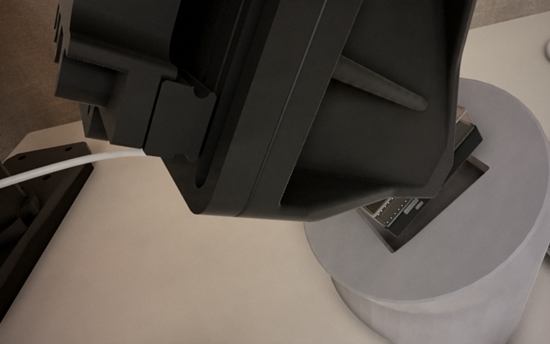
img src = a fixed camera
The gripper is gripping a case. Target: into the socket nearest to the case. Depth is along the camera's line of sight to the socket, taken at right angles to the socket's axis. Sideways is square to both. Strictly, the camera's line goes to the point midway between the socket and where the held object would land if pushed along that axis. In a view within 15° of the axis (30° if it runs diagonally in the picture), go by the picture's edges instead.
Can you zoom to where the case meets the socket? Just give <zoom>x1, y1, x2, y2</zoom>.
<zoom>250, 0, 550, 300</zoom>
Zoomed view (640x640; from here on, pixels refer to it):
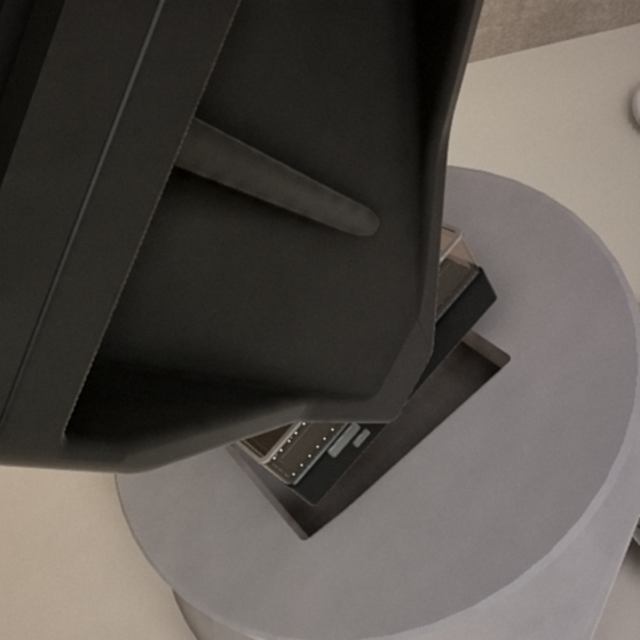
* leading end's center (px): (310, 345)
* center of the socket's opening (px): (321, 377)
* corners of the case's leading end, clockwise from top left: (305, 213), (502, 298), (316, 509), (164, 381)
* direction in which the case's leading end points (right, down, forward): [0.63, 0.45, 0.63]
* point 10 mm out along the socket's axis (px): (297, 351)
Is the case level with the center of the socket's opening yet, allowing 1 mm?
no
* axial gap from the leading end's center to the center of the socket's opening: 9.0 mm
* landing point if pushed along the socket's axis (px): (331, 369)
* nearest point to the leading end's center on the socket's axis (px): (300, 354)
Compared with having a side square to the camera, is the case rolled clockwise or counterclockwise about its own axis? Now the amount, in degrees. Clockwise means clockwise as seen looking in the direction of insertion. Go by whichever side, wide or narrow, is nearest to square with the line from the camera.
counterclockwise, 13 degrees
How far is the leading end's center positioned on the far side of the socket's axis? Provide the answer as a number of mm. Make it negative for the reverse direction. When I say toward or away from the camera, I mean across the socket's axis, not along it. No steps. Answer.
0.0
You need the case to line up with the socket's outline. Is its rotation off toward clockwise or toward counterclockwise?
It's off toward counterclockwise.
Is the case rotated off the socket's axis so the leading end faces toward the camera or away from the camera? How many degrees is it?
0 degrees
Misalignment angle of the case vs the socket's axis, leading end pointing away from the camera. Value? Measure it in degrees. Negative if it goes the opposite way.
0
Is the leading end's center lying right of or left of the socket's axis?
right
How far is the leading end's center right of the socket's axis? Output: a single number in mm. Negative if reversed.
2.2
